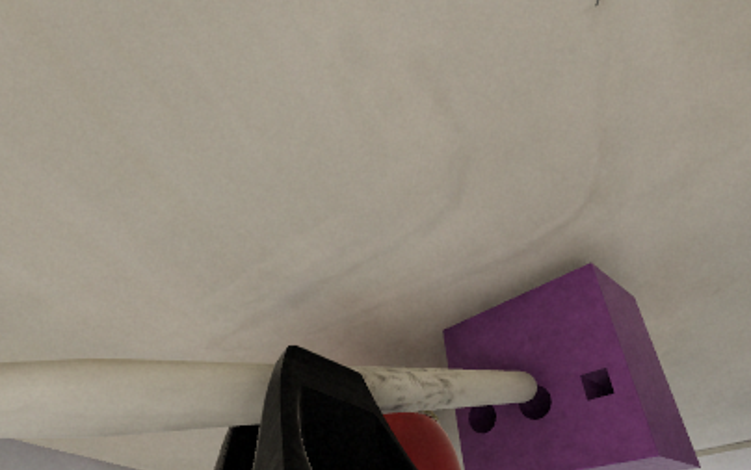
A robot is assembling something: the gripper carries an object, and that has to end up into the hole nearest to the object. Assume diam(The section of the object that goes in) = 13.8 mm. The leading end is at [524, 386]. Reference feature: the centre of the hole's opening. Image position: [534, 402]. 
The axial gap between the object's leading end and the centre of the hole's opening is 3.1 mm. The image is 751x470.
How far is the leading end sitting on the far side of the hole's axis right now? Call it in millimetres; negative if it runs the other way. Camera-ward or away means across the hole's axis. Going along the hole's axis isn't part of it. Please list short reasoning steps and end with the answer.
Leading end at [524, 386], hole at [534, 402]
Gap along the axis ≈ 3.1 mm
Pushed straight in, it lands at [527, 387]
Its miss has a component of 11.1 px away from the camera
Scale that way ≈ 2.05 px/mm
Offset = 11.1 / 2.05 = 5.4 mm
Final answer: 5.4
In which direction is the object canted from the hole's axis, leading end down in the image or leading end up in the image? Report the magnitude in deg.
up, 9 deg
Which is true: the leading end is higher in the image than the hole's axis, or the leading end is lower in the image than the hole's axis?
higher
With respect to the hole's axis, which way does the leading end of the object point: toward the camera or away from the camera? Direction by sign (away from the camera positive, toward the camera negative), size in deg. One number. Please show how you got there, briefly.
Leading end at [524, 386]
50 mm back along its center line: [468, 388]
If it were straight, that would be at [456, 362]
The difference has a component of 16.9 px toward the camera
At about 2.12 px/mm, that's 16.9 / 2.12 = 8.0 mm
Its back end leans asin(8.0 / 50) = 9° that way, so its leading end points away from the camera
Final answer: 9
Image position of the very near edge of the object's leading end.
[537, 390]
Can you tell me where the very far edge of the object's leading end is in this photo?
[510, 382]
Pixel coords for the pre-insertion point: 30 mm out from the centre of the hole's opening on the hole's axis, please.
[497, 389]
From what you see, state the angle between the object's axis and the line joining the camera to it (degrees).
23 deg
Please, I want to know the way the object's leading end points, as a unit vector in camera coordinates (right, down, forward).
[0.67, 0.11, 0.73]
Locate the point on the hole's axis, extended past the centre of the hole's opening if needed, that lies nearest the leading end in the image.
[531, 400]
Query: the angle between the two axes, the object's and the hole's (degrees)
13 deg
